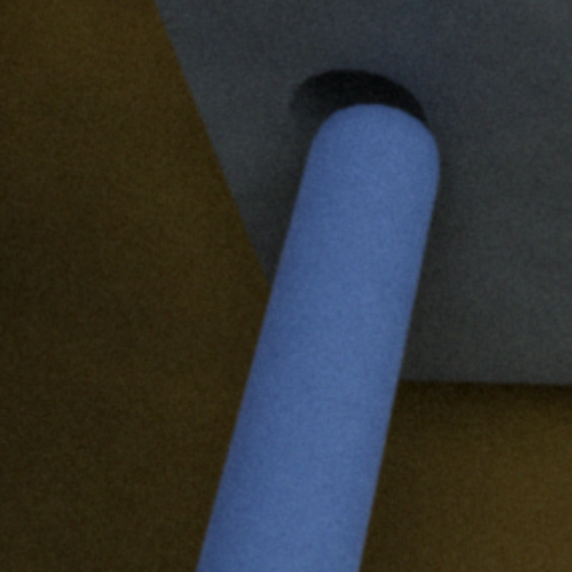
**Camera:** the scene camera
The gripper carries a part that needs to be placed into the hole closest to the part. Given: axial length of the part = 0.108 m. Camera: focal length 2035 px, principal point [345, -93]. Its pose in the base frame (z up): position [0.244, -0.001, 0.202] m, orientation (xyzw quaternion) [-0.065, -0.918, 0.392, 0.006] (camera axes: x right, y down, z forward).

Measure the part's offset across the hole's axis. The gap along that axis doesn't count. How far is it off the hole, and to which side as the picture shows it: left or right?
2.6 mm to the right
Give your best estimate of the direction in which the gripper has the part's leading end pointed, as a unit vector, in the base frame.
[-0.31, -0.95, -0.01]
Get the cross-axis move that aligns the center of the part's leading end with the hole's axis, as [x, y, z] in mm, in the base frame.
[2.5, -0.8, 0.2]
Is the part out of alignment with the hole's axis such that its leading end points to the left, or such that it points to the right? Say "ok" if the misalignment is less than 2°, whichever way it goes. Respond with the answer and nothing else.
ok
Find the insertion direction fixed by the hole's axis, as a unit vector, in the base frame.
[-0.30, -0.96, 0.00]
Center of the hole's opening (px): [357, 114]
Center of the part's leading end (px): [379, 138]
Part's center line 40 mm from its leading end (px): [293, 502]
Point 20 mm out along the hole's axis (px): [320, 281]
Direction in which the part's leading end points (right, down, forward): [0.19, -0.68, 0.71]
